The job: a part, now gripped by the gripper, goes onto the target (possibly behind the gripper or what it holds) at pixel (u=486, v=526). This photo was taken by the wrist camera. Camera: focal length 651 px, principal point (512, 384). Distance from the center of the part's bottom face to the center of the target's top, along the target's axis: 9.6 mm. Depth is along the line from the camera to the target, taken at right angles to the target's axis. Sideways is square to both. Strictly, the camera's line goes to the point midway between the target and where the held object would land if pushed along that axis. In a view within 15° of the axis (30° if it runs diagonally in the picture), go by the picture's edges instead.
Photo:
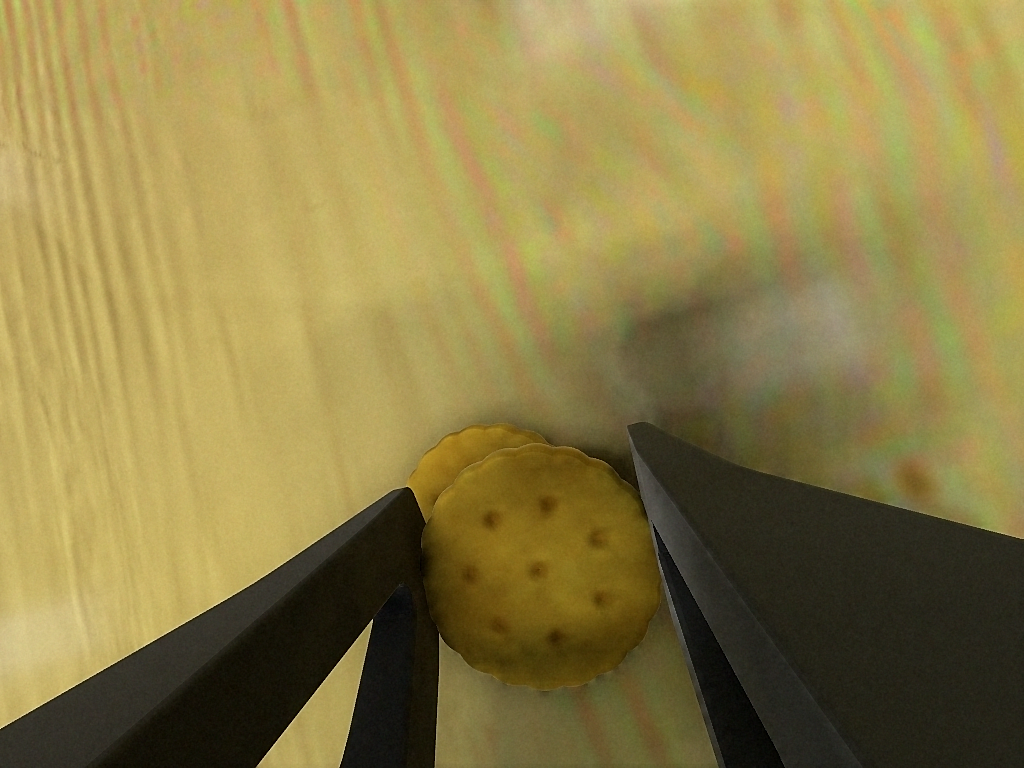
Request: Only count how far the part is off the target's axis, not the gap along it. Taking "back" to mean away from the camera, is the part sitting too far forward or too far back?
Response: too far forward

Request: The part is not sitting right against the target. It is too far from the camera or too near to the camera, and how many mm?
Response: Too near to the camera, by 9 mm.

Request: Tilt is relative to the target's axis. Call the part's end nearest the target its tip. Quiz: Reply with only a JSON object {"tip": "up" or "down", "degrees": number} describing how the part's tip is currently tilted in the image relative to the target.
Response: {"tip": "up", "degrees": 11}

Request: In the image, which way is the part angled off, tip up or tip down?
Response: Tip up

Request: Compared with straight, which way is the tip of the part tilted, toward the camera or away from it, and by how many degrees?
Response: Away from the camera, 10°

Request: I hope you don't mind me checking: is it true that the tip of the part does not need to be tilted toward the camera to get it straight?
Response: No
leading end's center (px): (540, 559)
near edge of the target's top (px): (572, 476)
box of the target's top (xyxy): [398, 425, 585, 627]
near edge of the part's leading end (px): (641, 497)
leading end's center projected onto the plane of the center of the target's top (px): (558, 546)
